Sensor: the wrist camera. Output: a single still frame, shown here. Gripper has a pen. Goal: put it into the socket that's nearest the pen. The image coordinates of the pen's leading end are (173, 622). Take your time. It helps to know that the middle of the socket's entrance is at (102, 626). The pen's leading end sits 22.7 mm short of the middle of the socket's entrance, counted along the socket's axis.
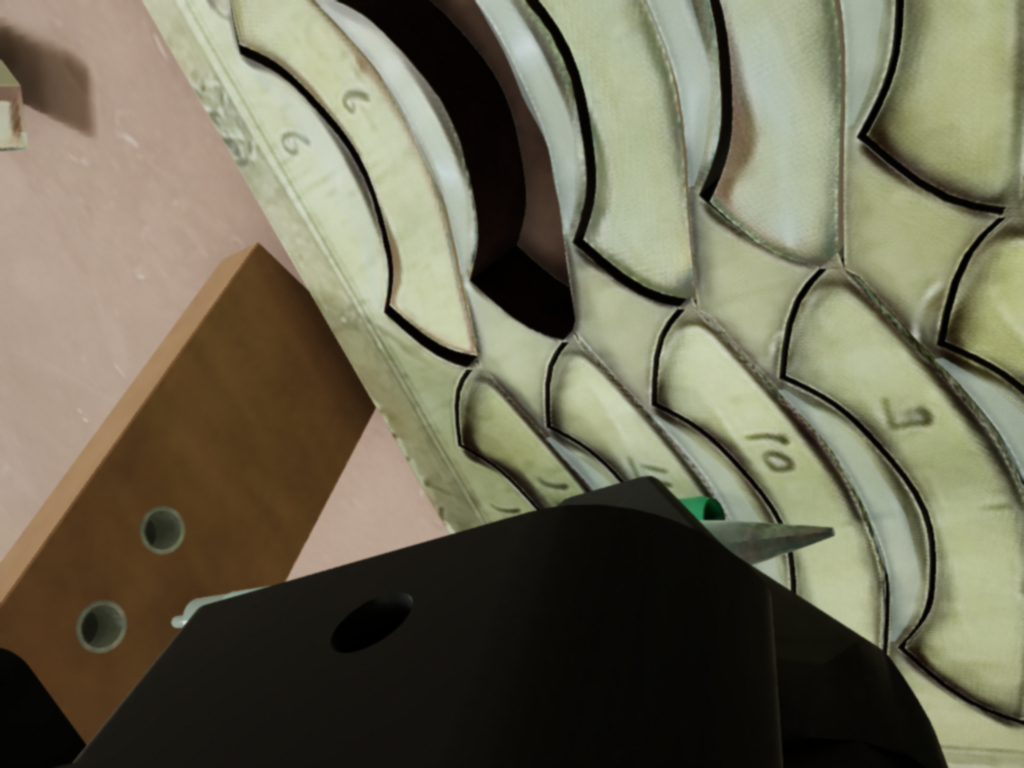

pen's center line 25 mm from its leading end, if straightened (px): (250, 619)

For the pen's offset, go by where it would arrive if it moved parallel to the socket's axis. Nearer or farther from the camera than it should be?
farther

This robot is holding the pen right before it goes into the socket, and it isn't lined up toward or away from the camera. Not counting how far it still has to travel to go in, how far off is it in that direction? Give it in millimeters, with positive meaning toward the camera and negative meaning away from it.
-2.7 mm

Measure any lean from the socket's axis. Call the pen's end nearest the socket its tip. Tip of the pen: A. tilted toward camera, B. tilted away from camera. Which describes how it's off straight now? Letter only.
A

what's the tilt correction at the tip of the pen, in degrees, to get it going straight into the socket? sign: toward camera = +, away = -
-9°
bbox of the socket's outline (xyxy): [81, 605, 122, 647]
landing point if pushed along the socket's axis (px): (115, 625)
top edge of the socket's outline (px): (103, 604)

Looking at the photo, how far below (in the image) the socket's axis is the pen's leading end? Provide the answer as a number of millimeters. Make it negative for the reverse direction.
-0.1
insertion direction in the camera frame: [-0.74, 0.19, 0.65]

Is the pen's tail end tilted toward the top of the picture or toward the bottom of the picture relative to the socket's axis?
up

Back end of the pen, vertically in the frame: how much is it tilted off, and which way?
3°, up
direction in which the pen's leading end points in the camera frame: [-0.83, 0.22, 0.51]
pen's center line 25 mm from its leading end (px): (269, 609)
